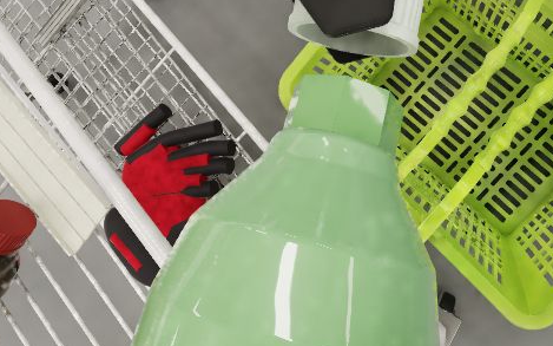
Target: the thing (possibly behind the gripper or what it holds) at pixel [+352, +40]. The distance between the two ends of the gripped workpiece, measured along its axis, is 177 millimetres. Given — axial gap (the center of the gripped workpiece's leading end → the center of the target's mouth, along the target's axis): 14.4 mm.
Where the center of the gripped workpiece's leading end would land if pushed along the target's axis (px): (359,39)
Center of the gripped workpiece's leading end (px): (348,98)
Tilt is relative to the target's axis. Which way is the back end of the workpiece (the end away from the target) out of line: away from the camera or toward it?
Toward it
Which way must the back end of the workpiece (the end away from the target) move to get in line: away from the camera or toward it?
Away from the camera
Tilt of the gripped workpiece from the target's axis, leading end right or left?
Right
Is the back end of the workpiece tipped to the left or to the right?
left
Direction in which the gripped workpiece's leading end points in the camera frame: [0.22, -0.93, 0.30]
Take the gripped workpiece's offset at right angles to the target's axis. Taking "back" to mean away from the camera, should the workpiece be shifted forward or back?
back
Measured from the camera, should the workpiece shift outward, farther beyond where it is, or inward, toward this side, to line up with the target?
Outward
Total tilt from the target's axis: 16 degrees
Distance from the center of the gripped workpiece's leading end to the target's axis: 3.4 mm
